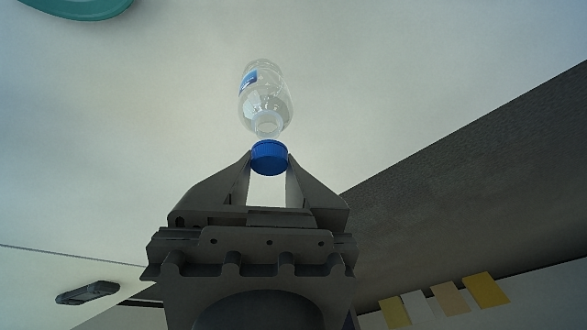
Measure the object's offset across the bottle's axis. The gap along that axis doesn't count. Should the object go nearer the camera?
No
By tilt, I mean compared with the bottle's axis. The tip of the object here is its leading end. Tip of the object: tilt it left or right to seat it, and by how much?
Left by 5°
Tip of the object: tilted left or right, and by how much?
Right by 5°
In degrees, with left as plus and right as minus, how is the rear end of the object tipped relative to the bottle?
+5°
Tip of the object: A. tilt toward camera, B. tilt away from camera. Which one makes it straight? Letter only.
B
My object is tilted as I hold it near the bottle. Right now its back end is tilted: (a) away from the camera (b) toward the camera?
a
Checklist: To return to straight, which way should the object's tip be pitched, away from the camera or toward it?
The tip should be pitched 10° away from the camera.
